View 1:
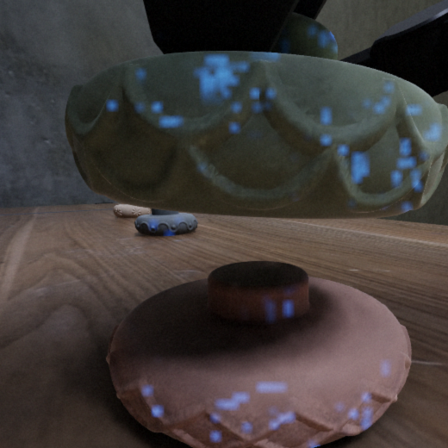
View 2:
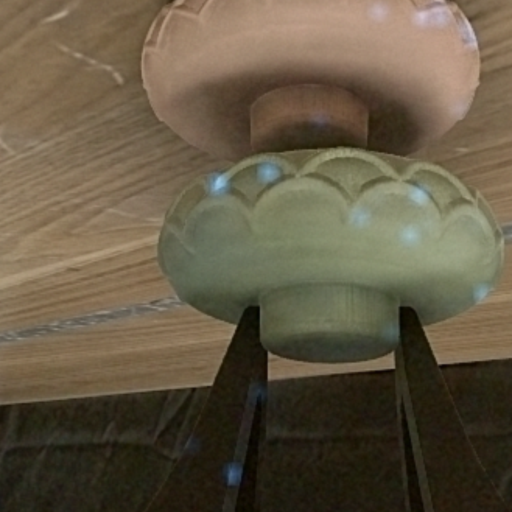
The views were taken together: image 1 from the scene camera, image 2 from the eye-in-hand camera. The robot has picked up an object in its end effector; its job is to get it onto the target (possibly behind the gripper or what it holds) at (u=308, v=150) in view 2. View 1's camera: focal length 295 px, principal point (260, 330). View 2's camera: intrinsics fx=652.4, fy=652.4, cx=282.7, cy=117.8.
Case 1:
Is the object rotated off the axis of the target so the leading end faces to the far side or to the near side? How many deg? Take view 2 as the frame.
far side, 3°
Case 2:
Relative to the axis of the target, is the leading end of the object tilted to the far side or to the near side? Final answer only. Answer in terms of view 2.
far side
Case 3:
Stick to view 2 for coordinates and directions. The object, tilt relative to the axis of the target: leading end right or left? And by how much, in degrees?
0°
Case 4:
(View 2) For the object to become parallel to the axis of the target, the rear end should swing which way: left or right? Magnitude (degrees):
0°
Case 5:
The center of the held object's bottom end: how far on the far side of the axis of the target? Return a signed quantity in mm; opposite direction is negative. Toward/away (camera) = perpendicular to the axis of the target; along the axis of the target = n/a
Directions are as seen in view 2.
-1
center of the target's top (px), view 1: (257, 271)
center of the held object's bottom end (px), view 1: (258, 203)
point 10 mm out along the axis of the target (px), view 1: (257, 230)
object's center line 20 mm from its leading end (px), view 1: (263, 87)
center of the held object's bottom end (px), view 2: (327, 218)
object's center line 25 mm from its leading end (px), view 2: (329, 341)
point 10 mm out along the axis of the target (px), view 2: (308, 191)
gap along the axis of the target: 16 mm
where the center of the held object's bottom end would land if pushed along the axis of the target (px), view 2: (326, 148)
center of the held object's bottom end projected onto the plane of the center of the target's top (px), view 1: (259, 276)
